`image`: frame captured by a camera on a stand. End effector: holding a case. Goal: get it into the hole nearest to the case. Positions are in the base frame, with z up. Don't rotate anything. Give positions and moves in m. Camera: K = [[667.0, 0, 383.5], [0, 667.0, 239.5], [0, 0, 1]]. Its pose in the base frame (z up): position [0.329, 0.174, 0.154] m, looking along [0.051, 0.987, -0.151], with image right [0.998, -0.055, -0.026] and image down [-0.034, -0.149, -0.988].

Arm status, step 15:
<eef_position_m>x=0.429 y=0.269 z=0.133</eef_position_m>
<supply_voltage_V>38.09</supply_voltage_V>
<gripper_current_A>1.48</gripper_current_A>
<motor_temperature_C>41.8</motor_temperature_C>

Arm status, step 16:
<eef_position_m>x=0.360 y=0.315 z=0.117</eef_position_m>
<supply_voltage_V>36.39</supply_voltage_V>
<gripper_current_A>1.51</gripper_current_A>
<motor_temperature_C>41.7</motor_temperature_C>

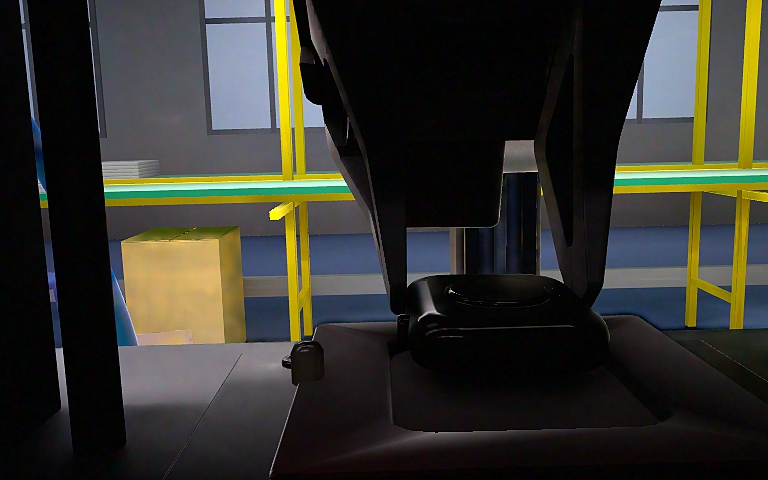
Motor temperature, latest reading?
41.7 C
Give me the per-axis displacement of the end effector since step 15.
x=-0.069 y=0.046 z=-0.016
